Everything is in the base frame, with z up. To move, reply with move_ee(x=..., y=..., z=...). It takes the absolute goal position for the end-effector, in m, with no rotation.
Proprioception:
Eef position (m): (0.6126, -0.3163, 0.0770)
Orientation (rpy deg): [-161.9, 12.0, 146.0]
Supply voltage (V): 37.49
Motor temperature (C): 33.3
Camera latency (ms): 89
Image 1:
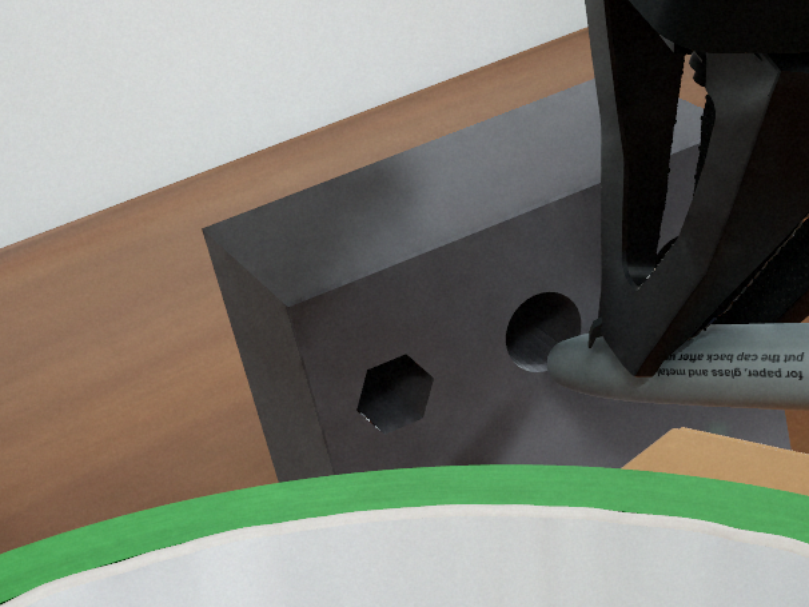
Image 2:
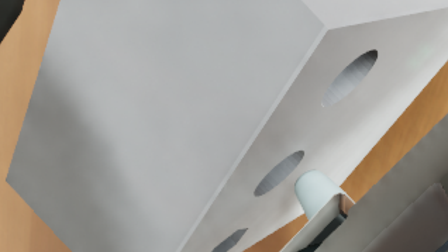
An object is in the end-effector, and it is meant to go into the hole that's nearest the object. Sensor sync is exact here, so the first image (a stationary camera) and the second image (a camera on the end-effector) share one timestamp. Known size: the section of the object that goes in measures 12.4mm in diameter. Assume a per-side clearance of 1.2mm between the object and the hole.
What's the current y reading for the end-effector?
-0.3163

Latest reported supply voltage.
37.49 V
